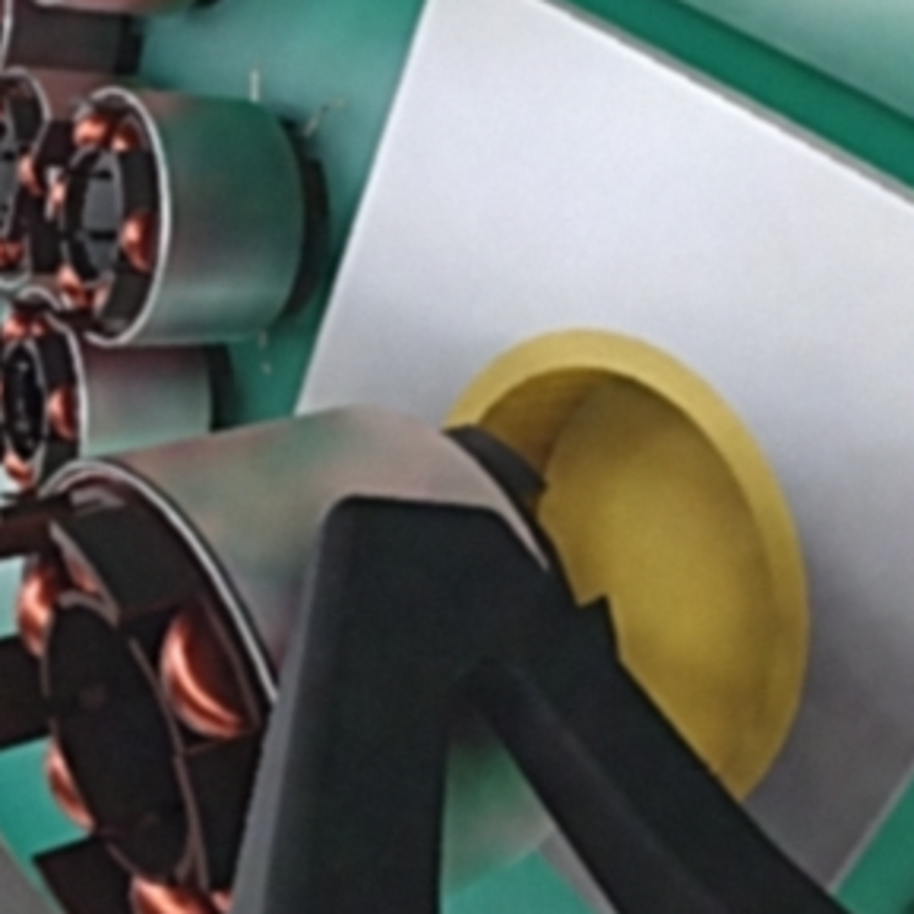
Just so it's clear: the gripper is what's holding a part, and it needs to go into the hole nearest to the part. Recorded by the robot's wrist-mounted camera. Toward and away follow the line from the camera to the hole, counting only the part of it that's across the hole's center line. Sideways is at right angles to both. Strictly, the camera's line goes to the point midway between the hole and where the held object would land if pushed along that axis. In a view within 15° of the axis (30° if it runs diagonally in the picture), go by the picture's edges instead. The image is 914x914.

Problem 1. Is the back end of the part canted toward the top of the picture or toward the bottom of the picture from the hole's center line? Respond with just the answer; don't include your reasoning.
down
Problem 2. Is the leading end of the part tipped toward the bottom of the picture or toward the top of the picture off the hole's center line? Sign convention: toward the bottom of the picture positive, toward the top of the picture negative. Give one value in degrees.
-6
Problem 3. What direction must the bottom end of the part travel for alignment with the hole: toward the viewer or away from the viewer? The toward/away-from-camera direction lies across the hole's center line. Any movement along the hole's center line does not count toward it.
away
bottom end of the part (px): [457, 623]
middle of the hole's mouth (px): [587, 590]
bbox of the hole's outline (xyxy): [440, 366, 773, 805]
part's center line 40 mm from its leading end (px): [78, 752]
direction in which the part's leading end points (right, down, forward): [0.73, -0.07, 0.68]
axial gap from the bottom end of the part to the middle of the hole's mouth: 21.1 mm
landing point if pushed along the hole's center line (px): [608, 585]
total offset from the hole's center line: 3.2 mm
